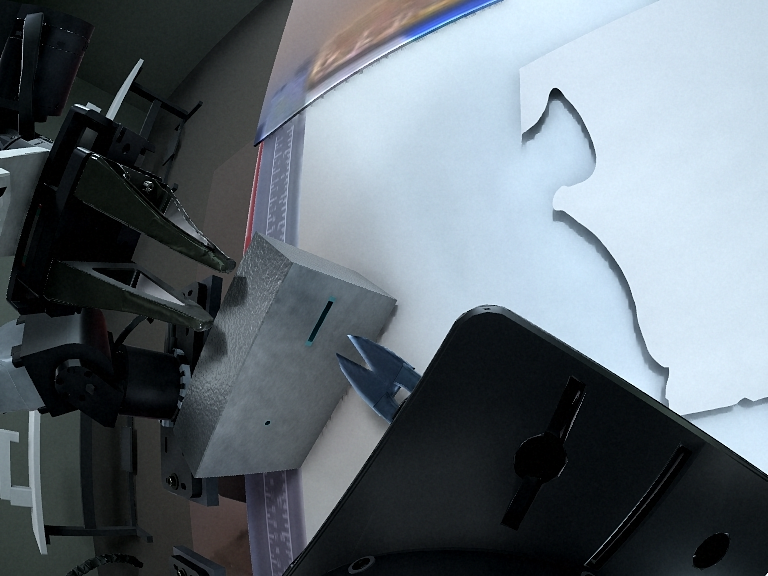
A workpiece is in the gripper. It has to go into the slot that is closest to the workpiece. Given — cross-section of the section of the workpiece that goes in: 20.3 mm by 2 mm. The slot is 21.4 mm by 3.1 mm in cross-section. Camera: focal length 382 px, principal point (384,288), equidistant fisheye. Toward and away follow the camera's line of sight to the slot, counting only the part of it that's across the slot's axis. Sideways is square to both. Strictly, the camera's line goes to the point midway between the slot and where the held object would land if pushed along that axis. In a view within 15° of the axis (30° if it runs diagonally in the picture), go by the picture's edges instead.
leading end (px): (342,343)
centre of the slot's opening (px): (320,321)
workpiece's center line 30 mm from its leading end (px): (386,382)
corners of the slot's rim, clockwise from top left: (328,300), (333,302), (312,341), (307,341)
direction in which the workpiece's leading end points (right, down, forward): [-0.67, -0.45, 0.59]
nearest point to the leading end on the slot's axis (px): (332,333)
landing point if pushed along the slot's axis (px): (329,332)

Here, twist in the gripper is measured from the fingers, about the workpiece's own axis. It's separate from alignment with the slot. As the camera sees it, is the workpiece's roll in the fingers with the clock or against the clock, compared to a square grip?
with the clock

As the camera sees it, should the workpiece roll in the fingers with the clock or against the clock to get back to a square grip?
against the clock

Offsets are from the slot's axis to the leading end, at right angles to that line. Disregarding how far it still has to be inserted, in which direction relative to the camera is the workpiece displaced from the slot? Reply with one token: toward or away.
away

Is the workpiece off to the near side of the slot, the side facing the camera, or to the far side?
far

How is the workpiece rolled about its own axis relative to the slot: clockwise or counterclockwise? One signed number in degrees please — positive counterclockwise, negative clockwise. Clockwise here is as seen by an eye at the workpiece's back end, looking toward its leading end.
-7
